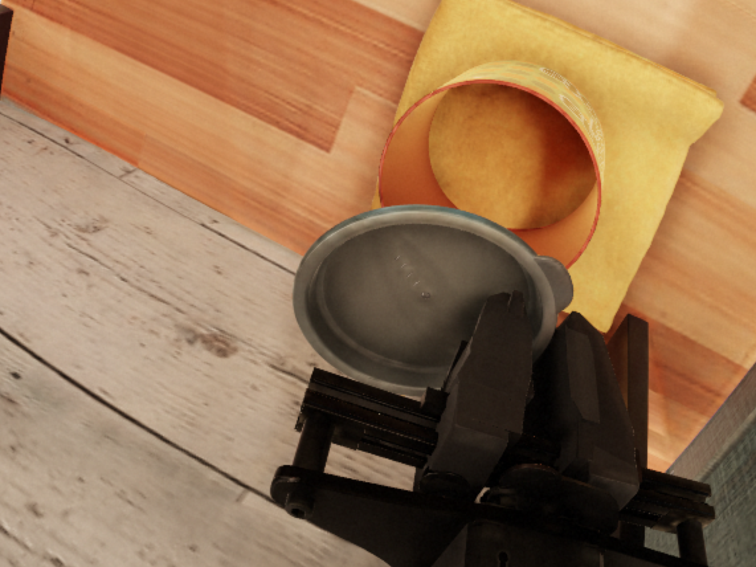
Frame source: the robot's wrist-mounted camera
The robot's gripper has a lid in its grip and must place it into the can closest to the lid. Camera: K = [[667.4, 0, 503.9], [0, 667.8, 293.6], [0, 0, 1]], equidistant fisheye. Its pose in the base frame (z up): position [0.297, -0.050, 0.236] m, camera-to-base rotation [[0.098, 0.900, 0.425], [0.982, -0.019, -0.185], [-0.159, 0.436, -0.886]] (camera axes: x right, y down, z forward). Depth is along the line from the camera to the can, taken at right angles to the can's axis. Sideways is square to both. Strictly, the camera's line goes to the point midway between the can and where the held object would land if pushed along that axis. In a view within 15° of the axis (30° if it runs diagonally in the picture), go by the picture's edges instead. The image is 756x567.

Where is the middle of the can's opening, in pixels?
(486, 193)
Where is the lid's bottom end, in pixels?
(425, 298)
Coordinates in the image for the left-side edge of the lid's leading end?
(321, 262)
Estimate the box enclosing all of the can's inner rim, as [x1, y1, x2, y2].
[382, 83, 597, 292]
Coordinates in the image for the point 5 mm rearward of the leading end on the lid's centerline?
(424, 312)
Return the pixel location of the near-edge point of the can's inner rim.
(544, 99)
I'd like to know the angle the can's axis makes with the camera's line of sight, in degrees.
20.4°
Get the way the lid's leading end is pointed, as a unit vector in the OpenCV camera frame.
[-0.02, -0.70, 0.72]
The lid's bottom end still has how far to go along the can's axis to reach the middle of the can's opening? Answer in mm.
28.7 mm
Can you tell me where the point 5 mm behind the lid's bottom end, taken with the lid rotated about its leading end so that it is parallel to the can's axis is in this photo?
(420, 307)
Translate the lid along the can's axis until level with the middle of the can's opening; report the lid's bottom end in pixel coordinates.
(451, 254)
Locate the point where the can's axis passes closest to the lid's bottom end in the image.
(464, 228)
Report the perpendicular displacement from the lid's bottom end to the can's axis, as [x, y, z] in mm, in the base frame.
[-18.1, 12.5, 0.0]
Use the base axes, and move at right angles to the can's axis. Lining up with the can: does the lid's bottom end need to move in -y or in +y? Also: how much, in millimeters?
+y, 12.5 mm
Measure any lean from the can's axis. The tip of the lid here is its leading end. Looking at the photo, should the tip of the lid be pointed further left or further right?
It should be pointed further right.
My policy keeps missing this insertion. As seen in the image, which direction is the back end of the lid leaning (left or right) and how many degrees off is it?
Right, 17.5 degrees
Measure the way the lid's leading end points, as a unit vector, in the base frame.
[-0.33, -0.14, -0.94]
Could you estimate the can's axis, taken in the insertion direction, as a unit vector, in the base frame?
[0.00, 0.00, -1.00]
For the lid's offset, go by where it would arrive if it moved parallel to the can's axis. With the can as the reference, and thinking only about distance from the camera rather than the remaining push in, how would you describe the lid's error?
Further from the camera than the target
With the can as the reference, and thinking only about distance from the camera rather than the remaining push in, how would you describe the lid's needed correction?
Closer to the camera
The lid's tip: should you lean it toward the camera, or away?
away
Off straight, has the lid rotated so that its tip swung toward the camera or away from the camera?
Toward the camera
